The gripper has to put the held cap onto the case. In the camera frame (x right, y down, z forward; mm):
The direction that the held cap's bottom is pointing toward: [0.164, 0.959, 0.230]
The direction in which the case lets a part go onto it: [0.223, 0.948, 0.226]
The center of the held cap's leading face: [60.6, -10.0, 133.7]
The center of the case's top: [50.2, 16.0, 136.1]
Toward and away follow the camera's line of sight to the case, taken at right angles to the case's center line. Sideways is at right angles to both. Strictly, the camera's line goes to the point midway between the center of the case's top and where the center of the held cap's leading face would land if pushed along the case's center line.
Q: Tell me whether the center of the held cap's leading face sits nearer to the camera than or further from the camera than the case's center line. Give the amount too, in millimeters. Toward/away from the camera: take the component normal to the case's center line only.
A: 8.9 mm further
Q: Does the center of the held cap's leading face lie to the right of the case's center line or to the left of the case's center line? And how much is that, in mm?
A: 13.8 mm right
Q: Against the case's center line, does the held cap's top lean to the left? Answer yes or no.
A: no
